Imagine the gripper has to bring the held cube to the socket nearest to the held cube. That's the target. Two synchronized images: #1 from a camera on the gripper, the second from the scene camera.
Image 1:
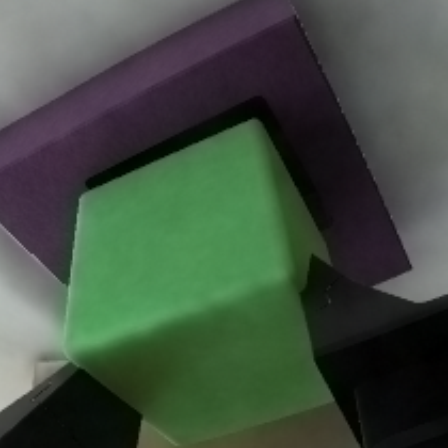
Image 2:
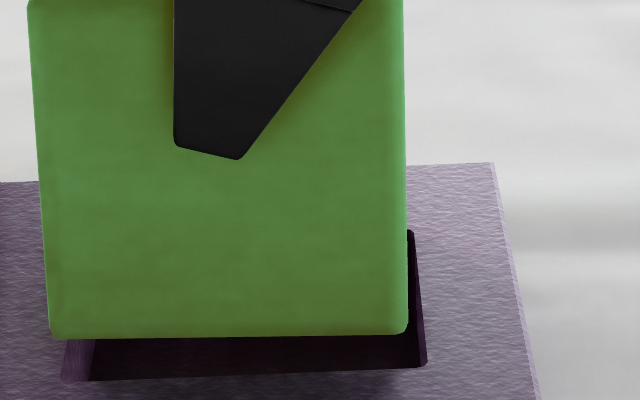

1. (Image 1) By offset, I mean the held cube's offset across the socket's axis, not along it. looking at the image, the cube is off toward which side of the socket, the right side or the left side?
the left side
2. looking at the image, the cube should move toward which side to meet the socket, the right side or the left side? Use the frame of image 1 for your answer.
the right side
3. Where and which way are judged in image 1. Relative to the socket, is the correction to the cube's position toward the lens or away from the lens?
Toward the lens
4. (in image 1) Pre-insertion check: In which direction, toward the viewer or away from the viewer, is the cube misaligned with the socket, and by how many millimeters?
Away from the viewer, 2.7 mm
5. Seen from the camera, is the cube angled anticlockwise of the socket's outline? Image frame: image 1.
No
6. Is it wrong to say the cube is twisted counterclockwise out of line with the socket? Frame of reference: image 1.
Yes
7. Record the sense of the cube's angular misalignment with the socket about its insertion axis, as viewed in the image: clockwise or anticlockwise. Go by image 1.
clockwise
